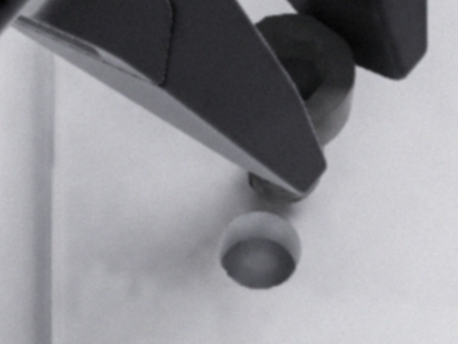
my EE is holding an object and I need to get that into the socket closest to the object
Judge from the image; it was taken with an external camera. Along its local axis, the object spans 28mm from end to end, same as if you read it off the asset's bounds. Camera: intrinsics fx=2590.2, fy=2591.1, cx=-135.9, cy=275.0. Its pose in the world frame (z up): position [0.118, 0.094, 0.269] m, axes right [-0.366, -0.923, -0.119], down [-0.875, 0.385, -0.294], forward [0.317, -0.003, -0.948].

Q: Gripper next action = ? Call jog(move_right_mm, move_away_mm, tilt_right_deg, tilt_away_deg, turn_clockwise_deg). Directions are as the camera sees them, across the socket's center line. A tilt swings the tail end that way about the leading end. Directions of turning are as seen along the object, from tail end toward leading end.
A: jog(-1.9, -8.6, 1, -2, 0)
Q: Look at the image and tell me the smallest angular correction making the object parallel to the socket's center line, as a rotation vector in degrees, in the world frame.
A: [0, -2, 0]
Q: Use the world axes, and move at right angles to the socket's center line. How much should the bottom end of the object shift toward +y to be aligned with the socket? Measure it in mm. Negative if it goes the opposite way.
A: 5.9
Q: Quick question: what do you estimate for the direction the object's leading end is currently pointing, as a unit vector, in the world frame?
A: [-0.03, 0.01, -1.00]
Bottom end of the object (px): [284, 171]
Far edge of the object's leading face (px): [287, 137]
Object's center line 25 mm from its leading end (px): [290, 82]
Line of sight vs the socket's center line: 17.7°
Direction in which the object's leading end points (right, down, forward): [0.13, 0.33, 0.94]
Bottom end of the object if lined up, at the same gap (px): [260, 243]
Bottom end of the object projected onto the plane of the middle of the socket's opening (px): [283, 178]
